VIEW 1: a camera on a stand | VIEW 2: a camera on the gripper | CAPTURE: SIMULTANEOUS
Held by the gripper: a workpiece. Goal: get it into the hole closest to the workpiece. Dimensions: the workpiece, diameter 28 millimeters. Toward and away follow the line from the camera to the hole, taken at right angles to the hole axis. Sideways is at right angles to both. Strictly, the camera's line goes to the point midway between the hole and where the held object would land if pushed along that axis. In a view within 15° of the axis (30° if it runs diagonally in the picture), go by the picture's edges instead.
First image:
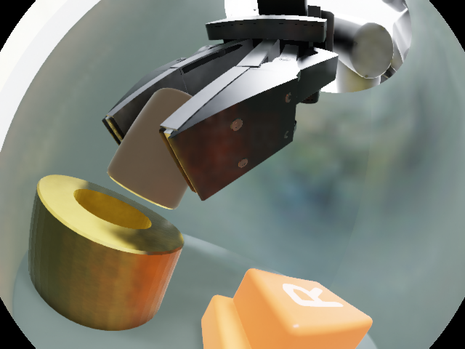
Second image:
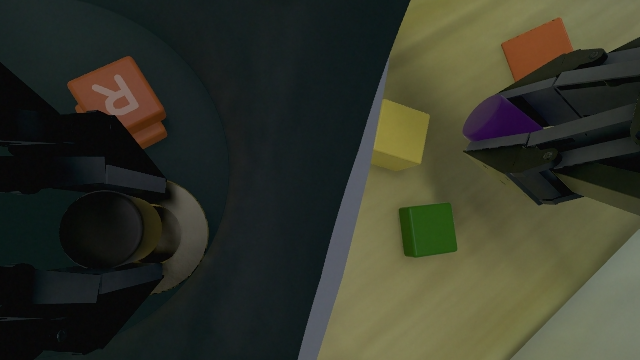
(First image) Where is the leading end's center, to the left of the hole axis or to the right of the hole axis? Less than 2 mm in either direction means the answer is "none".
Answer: right
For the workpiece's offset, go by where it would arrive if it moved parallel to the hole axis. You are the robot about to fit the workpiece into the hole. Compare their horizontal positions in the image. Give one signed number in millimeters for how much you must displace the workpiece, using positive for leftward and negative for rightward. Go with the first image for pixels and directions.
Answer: +7.2 mm
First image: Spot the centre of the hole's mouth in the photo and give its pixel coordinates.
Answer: (112, 207)
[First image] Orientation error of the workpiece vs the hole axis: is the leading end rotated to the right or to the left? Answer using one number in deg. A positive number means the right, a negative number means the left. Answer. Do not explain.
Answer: -4
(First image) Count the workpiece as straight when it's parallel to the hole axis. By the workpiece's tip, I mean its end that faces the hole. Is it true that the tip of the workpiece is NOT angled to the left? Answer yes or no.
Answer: no
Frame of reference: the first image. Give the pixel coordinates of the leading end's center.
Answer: (140, 192)
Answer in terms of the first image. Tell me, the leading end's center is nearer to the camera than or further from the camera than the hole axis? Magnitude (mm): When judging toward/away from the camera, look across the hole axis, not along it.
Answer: further, 2.0 mm
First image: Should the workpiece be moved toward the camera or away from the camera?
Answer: toward the camera
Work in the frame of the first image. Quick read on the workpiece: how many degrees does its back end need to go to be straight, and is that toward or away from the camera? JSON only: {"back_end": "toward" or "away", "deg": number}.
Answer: {"back_end": "toward", "deg": 3}
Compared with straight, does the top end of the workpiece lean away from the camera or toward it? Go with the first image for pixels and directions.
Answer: away
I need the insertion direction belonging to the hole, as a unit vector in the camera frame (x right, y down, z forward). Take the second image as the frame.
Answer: [-0.28, 0.11, 0.95]
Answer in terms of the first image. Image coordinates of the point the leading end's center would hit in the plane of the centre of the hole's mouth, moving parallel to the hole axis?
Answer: (132, 214)
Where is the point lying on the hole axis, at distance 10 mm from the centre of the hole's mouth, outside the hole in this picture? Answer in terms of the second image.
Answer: (144, 236)
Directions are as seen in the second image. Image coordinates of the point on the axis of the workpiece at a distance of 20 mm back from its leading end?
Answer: (113, 229)
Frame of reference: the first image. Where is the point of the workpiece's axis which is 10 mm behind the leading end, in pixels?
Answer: (153, 166)
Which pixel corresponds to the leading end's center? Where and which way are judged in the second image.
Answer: (128, 229)
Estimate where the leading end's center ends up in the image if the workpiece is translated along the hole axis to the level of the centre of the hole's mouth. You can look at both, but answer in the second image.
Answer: (131, 229)
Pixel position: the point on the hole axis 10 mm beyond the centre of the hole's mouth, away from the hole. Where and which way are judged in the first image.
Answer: (123, 179)
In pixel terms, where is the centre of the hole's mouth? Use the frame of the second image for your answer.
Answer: (148, 235)
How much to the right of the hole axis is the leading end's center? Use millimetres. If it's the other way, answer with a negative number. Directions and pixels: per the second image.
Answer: -6.9
